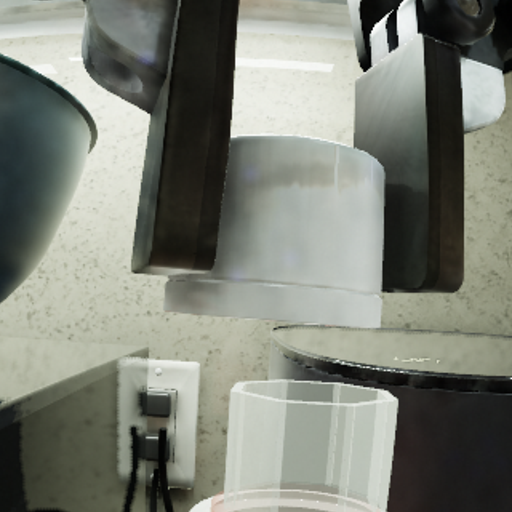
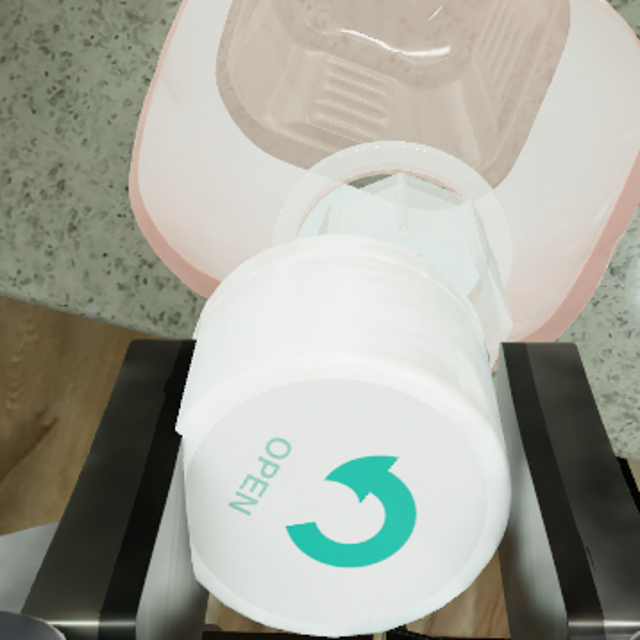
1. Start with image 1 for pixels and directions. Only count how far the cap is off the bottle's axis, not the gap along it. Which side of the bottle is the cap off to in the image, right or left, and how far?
Left, 6.8 mm

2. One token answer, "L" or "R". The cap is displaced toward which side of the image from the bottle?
L

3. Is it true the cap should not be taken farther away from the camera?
No
